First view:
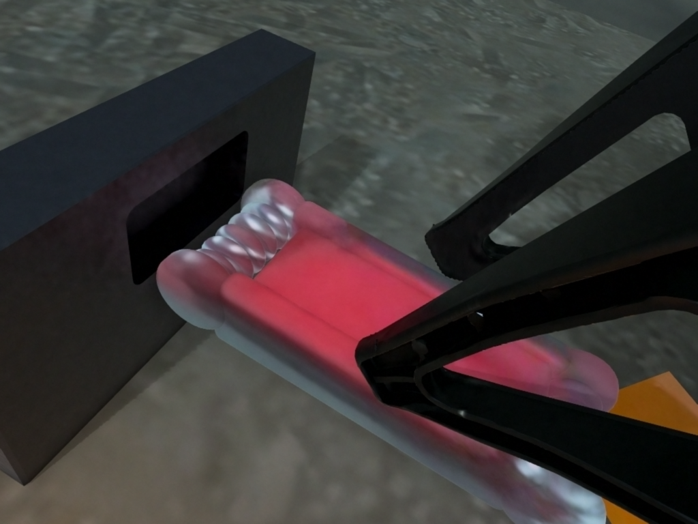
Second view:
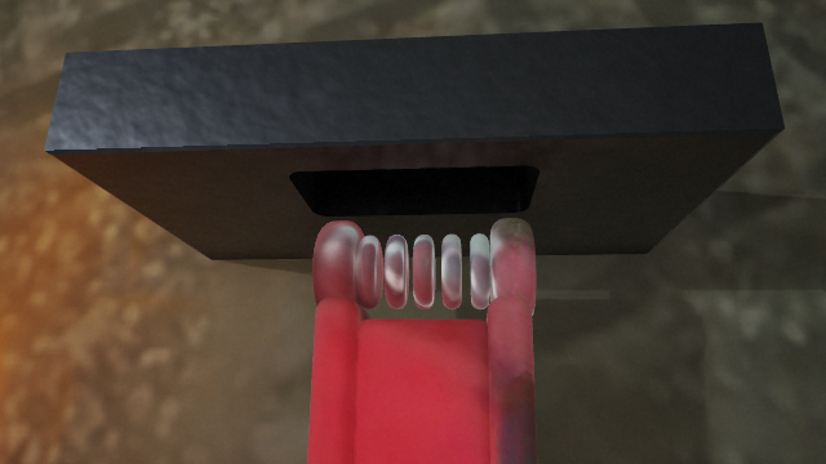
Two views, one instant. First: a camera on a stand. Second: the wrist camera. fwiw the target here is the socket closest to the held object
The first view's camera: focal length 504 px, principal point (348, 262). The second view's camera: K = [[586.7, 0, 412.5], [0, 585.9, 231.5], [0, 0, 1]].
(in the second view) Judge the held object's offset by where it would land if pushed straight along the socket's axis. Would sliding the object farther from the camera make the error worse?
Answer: Yes
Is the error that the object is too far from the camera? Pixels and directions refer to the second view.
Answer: Yes
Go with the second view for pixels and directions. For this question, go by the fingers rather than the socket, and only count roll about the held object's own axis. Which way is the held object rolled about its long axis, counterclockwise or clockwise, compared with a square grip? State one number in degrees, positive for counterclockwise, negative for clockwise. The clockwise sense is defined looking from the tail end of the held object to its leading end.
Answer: 4
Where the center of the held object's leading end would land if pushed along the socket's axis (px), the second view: (425, 208)
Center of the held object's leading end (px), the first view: (207, 229)
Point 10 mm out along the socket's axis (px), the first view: (228, 221)
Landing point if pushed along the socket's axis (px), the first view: (198, 225)
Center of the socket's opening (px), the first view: (195, 203)
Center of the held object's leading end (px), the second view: (425, 221)
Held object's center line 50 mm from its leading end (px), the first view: (372, 326)
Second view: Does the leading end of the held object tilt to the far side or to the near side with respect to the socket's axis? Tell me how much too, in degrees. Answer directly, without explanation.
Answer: Near side, 3 deg
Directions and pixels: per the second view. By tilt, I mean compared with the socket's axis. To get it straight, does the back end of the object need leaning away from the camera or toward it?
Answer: Toward the camera
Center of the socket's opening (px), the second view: (416, 193)
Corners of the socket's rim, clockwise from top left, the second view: (284, 171), (542, 165), (527, 212), (316, 216)
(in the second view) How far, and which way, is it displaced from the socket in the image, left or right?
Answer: 2 mm right
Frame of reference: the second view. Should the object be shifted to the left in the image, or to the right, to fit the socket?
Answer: It should be shifted to the left.
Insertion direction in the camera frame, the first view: [-0.88, -0.45, 0.16]
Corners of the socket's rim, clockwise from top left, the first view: (124, 213), (249, 126), (243, 196), (134, 290)
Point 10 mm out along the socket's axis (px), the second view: (415, 243)
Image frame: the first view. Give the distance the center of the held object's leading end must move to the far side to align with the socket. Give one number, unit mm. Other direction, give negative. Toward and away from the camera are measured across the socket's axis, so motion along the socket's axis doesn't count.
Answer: -7
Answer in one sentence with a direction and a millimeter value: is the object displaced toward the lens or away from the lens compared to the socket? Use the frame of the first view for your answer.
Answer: It is displaced 7 mm away from the lens.
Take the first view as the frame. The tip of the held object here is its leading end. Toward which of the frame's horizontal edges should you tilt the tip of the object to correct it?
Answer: Toward the bottom edge
